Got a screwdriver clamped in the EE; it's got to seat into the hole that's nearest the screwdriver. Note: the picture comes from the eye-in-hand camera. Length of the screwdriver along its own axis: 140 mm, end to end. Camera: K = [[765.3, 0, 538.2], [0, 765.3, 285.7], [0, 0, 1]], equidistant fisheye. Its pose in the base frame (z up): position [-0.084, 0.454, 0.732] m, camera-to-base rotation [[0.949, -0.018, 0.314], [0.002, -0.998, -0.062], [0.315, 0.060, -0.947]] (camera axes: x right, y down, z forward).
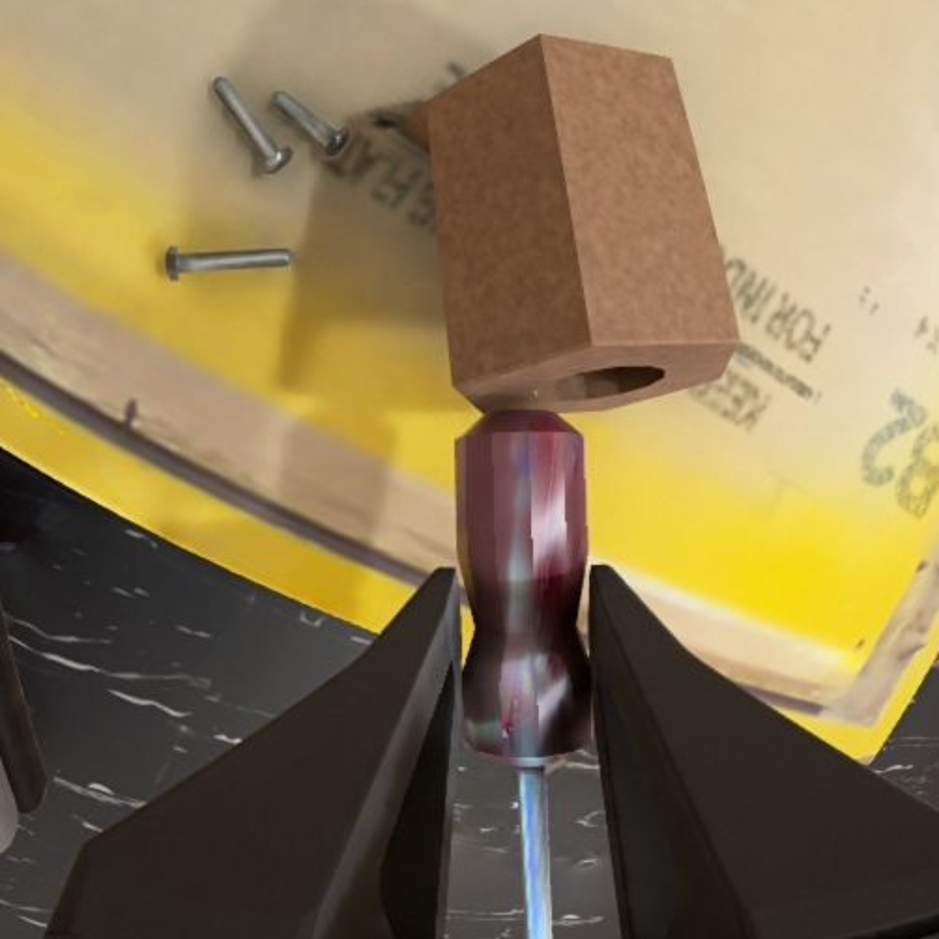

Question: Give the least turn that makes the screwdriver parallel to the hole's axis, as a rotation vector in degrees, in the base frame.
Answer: [-4, 2, 4]
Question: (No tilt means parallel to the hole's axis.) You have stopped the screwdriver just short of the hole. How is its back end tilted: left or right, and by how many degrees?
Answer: Left, 6°
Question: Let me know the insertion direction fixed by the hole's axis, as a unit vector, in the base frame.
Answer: [0.00, 0.91, -0.42]
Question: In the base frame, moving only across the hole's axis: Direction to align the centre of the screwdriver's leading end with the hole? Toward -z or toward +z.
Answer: +z
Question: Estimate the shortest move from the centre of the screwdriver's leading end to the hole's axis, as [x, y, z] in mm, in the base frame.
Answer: [12.3, 2.4, 5.2]
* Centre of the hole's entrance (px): [600, 384]
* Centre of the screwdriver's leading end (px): [519, 414]
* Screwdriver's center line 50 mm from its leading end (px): [529, 722]
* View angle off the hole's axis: 78°
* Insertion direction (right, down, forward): [-0.13, -0.93, 0.35]
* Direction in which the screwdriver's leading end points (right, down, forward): [-0.03, -0.95, 0.31]
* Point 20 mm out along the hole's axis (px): [619, 508]
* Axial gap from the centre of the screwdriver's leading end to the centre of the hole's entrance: 2.8 mm
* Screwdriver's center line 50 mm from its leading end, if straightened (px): [561, 723]
